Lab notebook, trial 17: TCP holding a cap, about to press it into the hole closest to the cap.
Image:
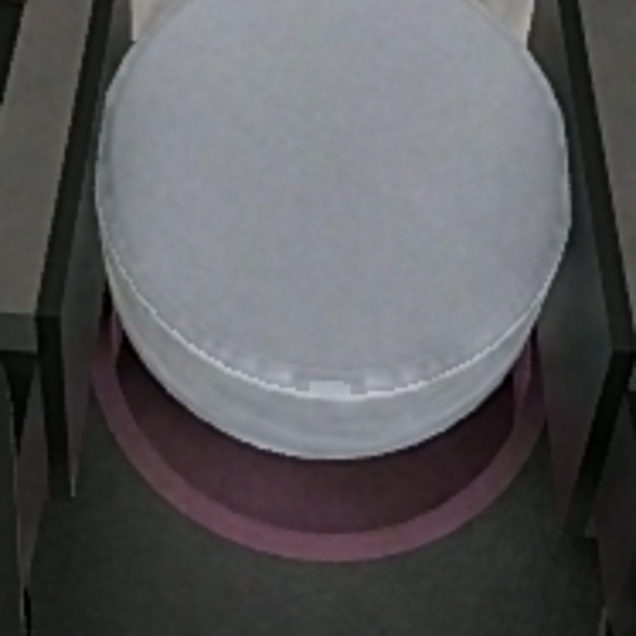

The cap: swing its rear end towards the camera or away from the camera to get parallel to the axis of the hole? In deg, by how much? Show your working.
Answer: If it were straight, the cap would be seen about 32° from end-on
It's seen about 22° from end-on
Its rear end leans 32 - 22 = 10° towards the camera, so its leading end points away from the camera
So: Away, 10°
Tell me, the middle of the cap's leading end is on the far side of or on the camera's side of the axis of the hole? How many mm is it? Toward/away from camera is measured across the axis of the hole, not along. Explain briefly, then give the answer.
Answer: Leading end at (322, 237), hole at (320, 323)
Gap along the axis ≈ 14.2 mm
Pushed straight in, it lands at (313, 328)
Its miss has a component of 6.5 px towards the camera
Scale that way ≈ 10.69 px/mm
Offset = 6.5 / 10.69 = 0.6 mm
So: Camera's side, 0.6 mm
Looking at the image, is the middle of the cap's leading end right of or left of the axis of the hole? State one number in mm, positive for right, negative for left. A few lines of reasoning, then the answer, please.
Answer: Leading end at (322, 237), hole at (320, 323)
Gap along the axis ≈ 14.2 mm
Pushed straight in, it lands at (313, 328)
Its miss has a component of 6.0 px left
Scale that way ≈ 11.76 px/mm
Offset = 6.0 / 11.76 = 0.5 mm
So: -0.5
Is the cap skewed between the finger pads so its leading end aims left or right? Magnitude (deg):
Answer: 0°
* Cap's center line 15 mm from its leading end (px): (332, 158)
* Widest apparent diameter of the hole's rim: 422 px
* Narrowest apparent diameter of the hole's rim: 381 px
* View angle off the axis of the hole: 30°
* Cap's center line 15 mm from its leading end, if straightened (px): (333, 126)
